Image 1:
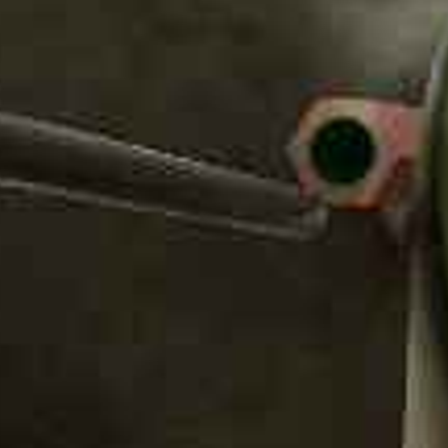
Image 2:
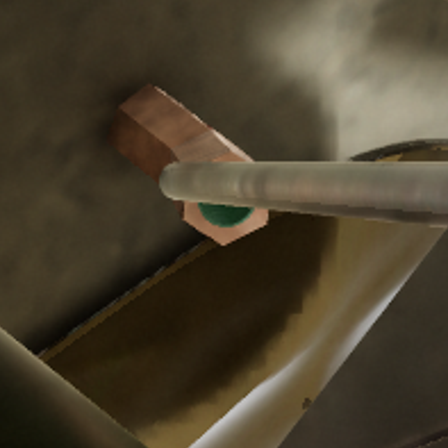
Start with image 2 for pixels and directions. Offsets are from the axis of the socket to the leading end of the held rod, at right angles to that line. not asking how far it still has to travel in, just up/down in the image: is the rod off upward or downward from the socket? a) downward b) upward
b
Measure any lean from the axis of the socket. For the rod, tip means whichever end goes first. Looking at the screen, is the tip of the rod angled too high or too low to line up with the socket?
Too low
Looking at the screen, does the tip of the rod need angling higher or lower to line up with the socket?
Higher
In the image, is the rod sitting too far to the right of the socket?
No
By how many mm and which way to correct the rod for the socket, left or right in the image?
8.4 mm right
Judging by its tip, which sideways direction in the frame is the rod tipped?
Left
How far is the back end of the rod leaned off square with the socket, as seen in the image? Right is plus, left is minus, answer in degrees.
9.4°
